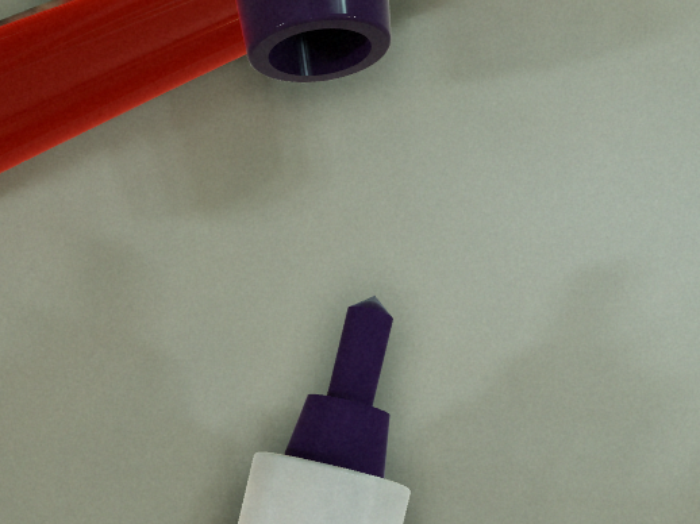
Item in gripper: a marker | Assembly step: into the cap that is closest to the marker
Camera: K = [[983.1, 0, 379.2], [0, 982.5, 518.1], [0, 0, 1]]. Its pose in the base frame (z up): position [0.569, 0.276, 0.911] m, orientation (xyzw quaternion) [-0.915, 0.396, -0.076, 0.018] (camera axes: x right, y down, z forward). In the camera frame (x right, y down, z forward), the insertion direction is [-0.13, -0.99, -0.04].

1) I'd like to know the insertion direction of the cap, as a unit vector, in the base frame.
[0.62, 0.78, 0.11]
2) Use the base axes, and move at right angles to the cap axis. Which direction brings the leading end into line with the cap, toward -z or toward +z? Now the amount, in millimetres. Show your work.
Move to the right ≈ -2.4 mm, along [0.76, -0.63, 0.15]
Move further from the camera ≈ 2.8 mm, along [0.19, -0.01, -0.98]
z: -2.4 × 0.15 + 2.8 × -0.98 = -3.1 mm
Answer: 3.1 mm -z
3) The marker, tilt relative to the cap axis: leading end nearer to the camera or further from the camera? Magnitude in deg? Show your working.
If it were straight, the marker would be seen about 80° from end-on
It's seen about 77° from end-on
Its back end leans 80 - 77 = 3° nearer to the camera, so its leading end points further from the camera
Answer: 3° further
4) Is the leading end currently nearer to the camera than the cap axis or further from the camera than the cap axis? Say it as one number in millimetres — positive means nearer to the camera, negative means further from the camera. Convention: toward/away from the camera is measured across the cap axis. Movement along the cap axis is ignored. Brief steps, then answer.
Leading end at (374, 295), cap at (320, 53)
Gap along the axis ≈ 27.0 mm
Pushed straight in, it lands at (340, 38)
Its miss has a component of 11.7 px nearer to the camera
Scale that way ≈ 4.17 px/mm
Offset = 11.7 / 4.17 = 2.8 mm
Answer: 2.8
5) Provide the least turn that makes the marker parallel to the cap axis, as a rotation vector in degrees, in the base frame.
[-2, -2, 21]
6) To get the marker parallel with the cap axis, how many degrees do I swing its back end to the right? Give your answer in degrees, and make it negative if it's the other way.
21
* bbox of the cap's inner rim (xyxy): [268, 28, 371, 75]
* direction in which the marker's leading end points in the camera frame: [0.23, -0.97, 0.01]
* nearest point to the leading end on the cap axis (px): (353, 303)
